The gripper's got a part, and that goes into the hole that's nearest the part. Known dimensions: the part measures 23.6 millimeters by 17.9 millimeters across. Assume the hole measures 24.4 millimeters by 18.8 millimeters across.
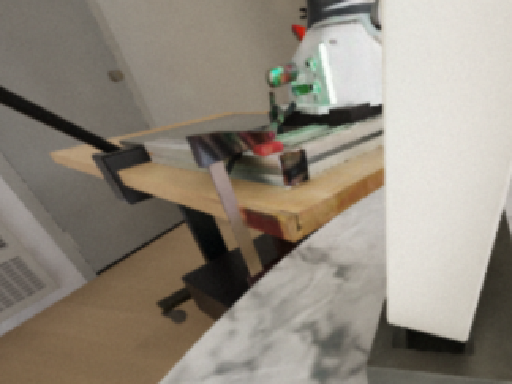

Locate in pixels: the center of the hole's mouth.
(434, 315)
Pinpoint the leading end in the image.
(436, 298)
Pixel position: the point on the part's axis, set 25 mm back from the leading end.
(448, 205)
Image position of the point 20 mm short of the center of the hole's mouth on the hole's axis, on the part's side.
(435, 248)
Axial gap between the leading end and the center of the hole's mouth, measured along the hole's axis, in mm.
6 mm
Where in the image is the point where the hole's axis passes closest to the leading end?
(434, 297)
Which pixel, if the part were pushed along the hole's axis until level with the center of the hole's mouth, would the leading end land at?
(435, 316)
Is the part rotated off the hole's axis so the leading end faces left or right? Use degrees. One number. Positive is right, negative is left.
-4
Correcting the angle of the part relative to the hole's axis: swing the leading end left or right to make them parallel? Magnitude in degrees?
Right, 4°
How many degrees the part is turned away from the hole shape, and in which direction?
9° clockwise
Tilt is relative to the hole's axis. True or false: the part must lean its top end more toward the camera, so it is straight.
False
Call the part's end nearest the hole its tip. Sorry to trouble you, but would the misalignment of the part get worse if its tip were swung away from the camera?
Yes
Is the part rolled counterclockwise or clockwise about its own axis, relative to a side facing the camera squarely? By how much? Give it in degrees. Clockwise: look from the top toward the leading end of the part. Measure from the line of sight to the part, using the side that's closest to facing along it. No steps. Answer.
Clockwise, 7°
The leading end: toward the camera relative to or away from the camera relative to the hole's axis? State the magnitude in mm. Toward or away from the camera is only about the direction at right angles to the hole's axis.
0 mm
